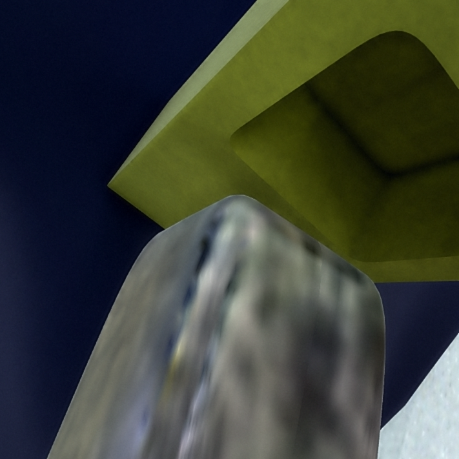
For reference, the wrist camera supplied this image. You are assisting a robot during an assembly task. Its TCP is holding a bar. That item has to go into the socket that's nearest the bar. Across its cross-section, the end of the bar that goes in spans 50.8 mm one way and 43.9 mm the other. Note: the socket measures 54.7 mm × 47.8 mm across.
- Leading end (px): [262, 249]
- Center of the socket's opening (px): [370, 186]
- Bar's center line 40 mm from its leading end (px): [217, 417]
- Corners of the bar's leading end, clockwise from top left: [162, 228], [243, 182], [376, 274], [273, 289]
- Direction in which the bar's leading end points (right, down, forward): [0.29, -0.87, 0.39]
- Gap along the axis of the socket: 16 mm
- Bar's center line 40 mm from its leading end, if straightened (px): [186, 403]
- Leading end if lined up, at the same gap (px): [346, 248]
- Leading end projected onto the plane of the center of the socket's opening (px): [287, 199]
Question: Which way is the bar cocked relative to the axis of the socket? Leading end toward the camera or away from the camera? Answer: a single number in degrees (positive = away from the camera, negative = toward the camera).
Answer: 0
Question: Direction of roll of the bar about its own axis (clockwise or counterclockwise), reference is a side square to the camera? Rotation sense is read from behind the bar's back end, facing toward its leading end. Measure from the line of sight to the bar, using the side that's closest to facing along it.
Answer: Clockwise
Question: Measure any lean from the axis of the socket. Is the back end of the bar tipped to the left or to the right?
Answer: right
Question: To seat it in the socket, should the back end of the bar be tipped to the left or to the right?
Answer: left
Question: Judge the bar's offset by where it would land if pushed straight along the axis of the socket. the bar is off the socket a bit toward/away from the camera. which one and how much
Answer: away, 17 mm
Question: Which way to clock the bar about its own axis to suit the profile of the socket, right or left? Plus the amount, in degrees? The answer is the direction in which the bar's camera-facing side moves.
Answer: 0 deg
